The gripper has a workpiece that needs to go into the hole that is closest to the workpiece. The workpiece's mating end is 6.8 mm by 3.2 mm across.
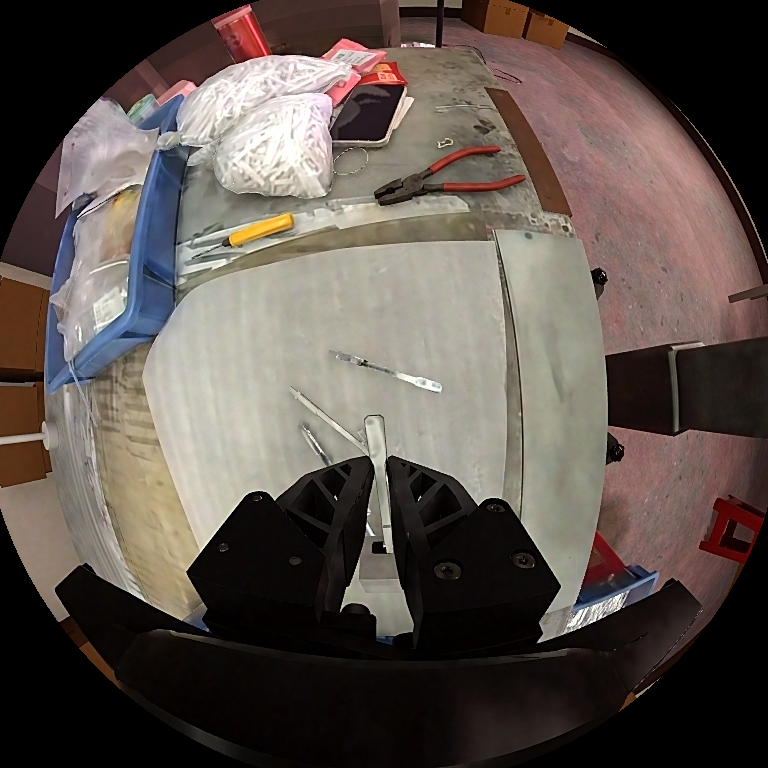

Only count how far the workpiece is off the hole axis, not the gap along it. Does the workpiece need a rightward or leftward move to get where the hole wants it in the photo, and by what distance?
Leftward, 4.6 mm

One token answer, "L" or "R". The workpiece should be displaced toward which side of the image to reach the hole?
L

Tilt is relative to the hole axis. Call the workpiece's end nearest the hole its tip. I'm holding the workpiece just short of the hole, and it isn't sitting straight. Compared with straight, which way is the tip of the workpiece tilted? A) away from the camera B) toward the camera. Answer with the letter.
B

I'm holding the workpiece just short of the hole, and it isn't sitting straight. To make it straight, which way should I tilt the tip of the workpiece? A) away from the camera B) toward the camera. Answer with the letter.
A

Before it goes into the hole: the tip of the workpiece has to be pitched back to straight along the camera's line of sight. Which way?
Away from the lens

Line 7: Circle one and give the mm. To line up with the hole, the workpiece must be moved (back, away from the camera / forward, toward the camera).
Back, away from the camera, 6.0 mm

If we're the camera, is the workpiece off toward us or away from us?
toward us
